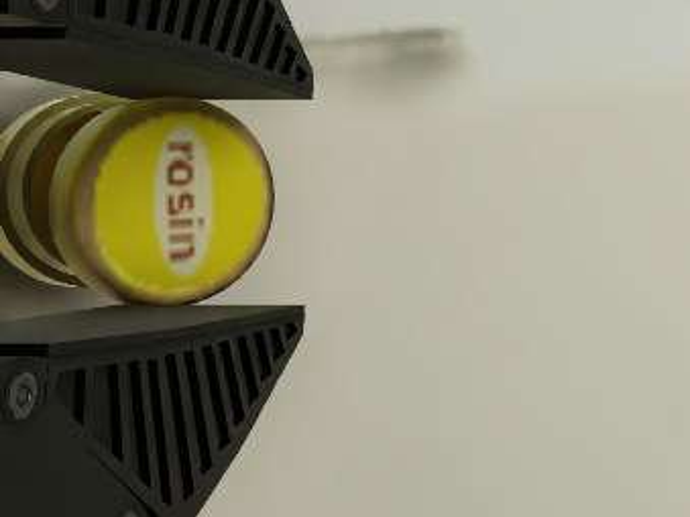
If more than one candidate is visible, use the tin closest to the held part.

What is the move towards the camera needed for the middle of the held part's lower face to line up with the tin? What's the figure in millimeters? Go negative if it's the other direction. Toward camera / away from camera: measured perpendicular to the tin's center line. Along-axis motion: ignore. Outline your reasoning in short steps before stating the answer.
Leading end at x=155, y=201, tin at x=117, y=188
Gap along the axis ≈ 13.0 mm
Pushed straight on, it lands at x=119, y=203
Its miss has a component of 1.2 px further from the camera
Scale that way ≈ 6.77 px/mm
Offset = 1.2 / 6.77 = 0.2 mm
So: 0.2

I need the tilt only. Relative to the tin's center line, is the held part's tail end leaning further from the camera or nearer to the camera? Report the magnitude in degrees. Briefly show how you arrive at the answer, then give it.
If it were straight, the held part would be seen about 23° from end-on
It's seen about 26° from end-on
Its tail end leans 26 - 23 = 3° further from the camera, so its leading end points nearer to the camera
So: Further, 3°
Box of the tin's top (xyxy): [21, 100, 204, 277]
